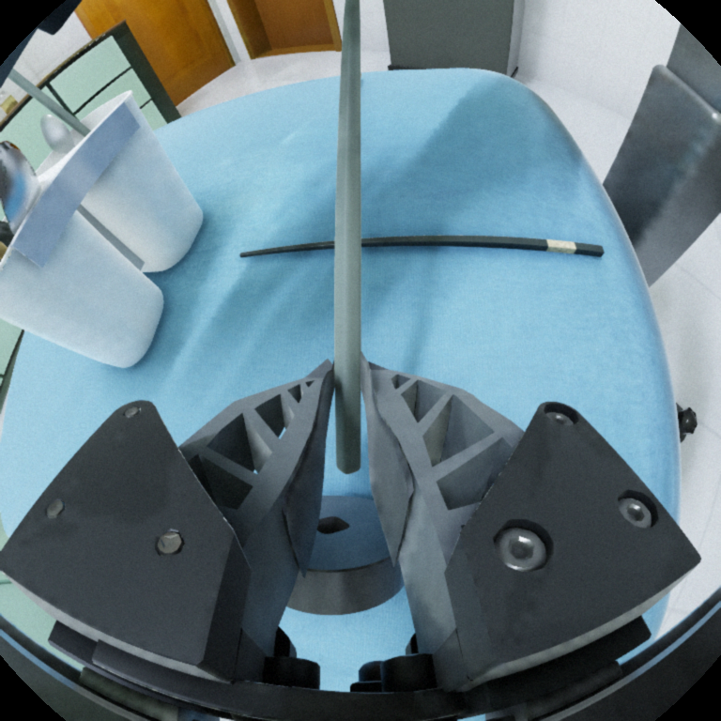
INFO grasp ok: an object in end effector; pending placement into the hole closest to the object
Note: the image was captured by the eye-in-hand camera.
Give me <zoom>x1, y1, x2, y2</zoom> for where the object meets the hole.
<zoom>210, 330, 440, 560</zoom>
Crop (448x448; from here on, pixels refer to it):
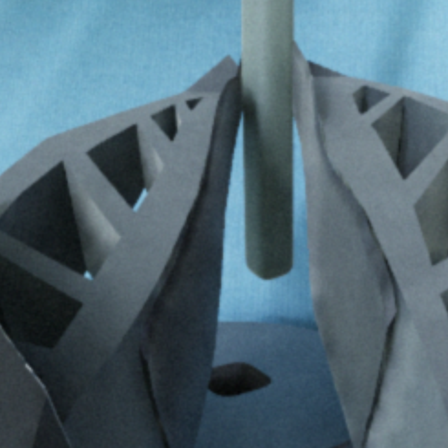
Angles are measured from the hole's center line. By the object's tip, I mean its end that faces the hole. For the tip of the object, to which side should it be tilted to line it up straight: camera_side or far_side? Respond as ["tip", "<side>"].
["tip", "camera_side"]
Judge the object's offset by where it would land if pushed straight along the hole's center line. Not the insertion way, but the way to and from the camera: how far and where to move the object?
3.3 mm farther from the camera
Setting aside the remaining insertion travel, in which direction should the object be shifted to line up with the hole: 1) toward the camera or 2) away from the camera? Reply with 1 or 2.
2
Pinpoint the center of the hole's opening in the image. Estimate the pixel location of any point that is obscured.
(233, 378)
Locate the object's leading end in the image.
(269, 271)
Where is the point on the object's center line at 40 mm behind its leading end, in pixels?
(267, 35)
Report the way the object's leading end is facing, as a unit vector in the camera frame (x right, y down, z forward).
[0.00, 0.98, 0.19]
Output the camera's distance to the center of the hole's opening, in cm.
11.9 cm
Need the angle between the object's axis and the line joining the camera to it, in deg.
60°
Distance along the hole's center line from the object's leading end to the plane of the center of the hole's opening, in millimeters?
22.4 mm
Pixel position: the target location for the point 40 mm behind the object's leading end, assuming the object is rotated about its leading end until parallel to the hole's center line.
(270, 33)
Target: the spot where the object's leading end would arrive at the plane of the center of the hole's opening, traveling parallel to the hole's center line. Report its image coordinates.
(269, 386)
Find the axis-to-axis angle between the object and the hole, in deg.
12°
